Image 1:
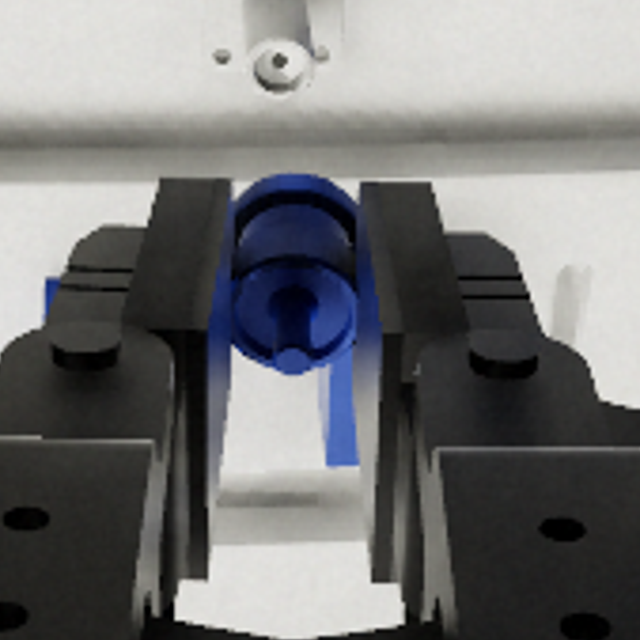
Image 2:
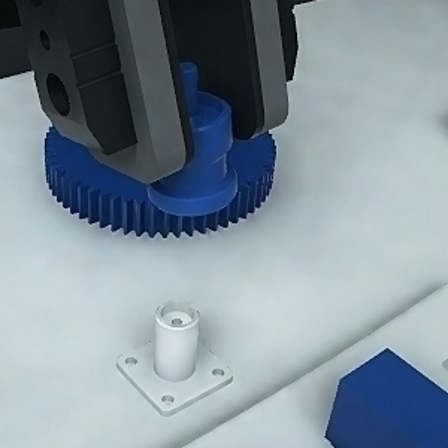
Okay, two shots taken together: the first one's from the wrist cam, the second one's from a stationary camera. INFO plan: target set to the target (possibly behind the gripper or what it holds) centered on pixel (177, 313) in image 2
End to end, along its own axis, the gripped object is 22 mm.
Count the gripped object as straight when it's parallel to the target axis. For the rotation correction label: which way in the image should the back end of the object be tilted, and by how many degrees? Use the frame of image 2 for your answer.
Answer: Right, 6°
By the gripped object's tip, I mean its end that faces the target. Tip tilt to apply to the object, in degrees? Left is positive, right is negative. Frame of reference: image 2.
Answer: +6°
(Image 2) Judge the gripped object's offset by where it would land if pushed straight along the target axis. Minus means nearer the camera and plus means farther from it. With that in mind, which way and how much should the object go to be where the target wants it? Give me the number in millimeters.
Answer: +2.2 mm
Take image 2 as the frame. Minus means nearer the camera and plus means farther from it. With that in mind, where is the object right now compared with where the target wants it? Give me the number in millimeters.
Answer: -2.2 mm
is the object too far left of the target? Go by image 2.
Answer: no
